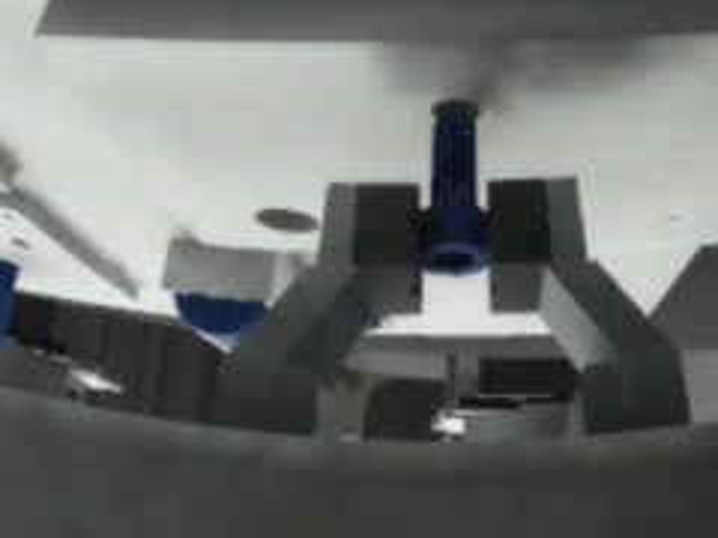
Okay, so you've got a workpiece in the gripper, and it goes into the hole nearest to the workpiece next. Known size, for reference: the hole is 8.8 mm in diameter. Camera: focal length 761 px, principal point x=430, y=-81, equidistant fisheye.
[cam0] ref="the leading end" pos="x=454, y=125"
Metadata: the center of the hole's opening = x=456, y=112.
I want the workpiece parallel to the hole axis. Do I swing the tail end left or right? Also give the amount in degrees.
1 degree left
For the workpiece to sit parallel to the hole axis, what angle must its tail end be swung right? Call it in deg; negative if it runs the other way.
-1
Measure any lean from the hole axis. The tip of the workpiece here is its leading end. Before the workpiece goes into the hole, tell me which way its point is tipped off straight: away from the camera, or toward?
Away
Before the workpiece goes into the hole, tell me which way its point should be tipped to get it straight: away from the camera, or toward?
Toward
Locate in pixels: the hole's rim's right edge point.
x=481, y=112
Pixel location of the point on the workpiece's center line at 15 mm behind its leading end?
x=454, y=195
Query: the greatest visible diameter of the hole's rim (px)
49
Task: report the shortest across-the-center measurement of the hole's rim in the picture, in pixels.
24
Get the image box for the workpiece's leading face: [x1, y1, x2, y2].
[432, 112, 475, 138]
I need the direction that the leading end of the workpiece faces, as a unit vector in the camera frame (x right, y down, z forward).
[0.02, -0.60, 0.80]
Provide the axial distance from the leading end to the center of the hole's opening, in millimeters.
2
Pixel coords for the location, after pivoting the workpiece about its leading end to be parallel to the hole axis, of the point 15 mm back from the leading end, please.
x=452, y=201
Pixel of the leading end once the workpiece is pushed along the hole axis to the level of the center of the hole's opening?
x=454, y=118
